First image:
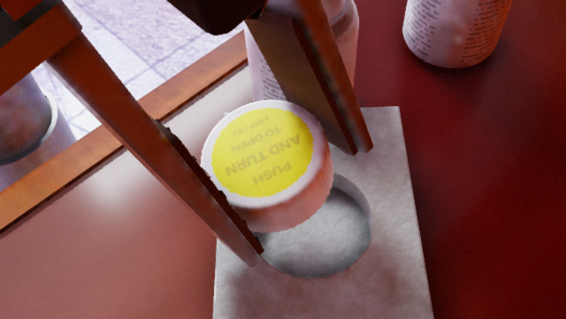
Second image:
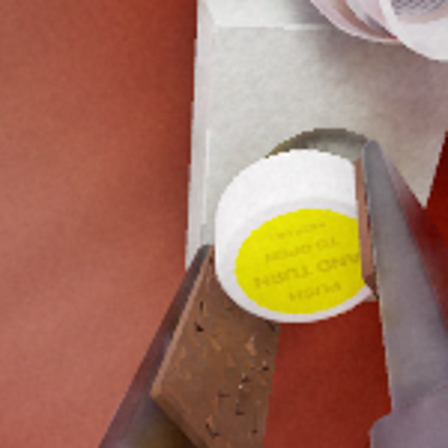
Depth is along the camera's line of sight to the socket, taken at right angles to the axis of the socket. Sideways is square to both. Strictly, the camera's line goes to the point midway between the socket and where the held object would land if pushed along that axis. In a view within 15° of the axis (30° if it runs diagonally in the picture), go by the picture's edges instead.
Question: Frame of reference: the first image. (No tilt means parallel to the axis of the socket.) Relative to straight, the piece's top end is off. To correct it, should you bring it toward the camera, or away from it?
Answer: away
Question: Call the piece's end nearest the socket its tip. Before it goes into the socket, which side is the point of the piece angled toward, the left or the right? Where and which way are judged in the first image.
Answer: It's angled toward the right.
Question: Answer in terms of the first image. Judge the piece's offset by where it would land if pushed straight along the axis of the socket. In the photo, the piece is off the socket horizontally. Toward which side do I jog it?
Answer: The right side
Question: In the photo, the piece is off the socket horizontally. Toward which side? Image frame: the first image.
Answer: The left side
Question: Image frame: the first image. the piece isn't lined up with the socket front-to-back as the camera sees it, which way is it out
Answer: back, away from the camera
